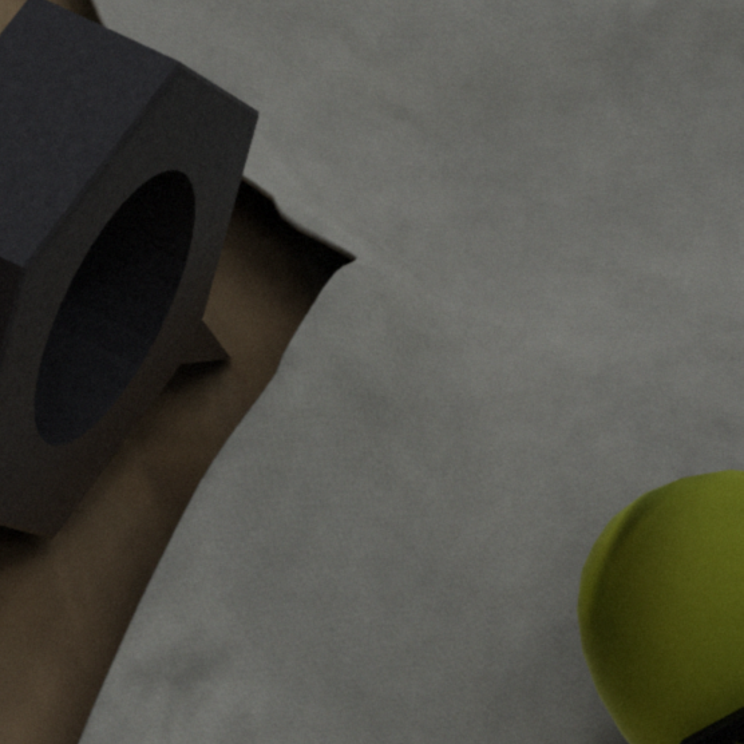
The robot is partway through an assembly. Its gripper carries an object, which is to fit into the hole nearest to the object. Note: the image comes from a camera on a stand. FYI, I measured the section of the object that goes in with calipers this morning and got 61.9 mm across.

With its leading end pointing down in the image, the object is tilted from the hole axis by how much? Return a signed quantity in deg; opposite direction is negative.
-4
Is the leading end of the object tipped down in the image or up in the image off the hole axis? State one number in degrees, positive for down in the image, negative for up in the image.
-4
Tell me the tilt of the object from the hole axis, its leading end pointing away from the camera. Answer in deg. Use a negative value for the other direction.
-4
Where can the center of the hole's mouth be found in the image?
[116, 308]
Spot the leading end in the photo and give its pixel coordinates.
[594, 543]
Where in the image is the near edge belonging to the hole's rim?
[69, 285]
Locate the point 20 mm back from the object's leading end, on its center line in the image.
[682, 593]
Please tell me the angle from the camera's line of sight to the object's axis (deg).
82
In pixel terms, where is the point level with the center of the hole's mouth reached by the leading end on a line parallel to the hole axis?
[116, 308]
